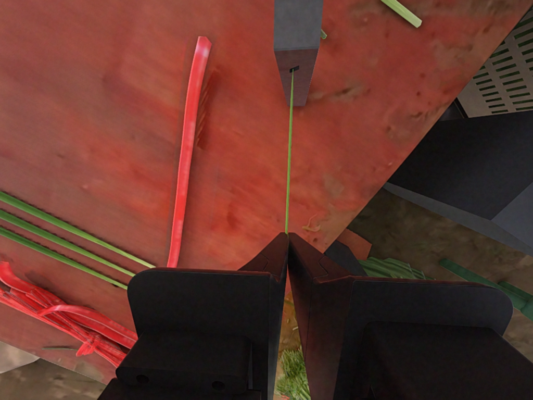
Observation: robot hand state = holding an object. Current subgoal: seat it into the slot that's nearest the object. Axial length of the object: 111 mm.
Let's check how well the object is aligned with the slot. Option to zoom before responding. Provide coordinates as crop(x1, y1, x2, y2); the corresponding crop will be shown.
crop(240, 30, 340, 130)
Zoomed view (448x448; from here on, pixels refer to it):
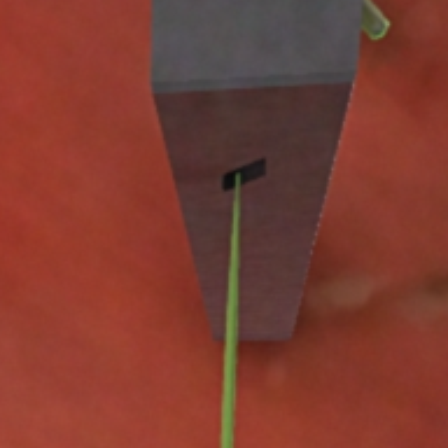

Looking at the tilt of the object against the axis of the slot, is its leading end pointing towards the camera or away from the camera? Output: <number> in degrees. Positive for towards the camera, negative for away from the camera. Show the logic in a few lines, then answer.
Leading end at (238, 172)
20 mm back along its center line: (229, 382)
If it were straight, that would be at (227, 384)
The difference has a component of 1.8 px towards the camera
At about 1.18 px/mm, that's 1.8 / 1.18 = 1.5 mm
Its rear end leans asin(1.5 / 20) = 4° that way, so its leading end points away from the camera
So: -4

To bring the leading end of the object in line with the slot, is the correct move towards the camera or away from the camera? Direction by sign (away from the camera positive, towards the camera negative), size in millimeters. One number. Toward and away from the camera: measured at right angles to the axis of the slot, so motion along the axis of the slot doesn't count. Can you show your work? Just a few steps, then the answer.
Leading end at (238, 172), slot at (242, 175)
Gap along the axis ≈ 0.4 mm
Pushed straight in, it lands at (238, 167)
Its miss has a component of 8.3 px towards the camera
Scale that way ≈ 3.57 px/mm
Offset = 8.3 / 3.57 = 2.3 mm
So: 2.3

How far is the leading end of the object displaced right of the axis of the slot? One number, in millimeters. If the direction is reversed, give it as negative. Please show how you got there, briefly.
Leading end at (238, 172), slot at (242, 175)
Gap along the axis ≈ 0.4 mm
Pushed straight in, it lands at (238, 167)
Its miss has a component of 5.0 px left
Scale that way ≈ 9.69 px/mm
Offset = 5.0 / 9.69 = 0.5 mm
So: -0.5
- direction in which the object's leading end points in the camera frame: [0.01, -0.97, -0.23]
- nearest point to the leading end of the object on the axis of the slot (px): (242, 180)
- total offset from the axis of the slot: 2.4 mm
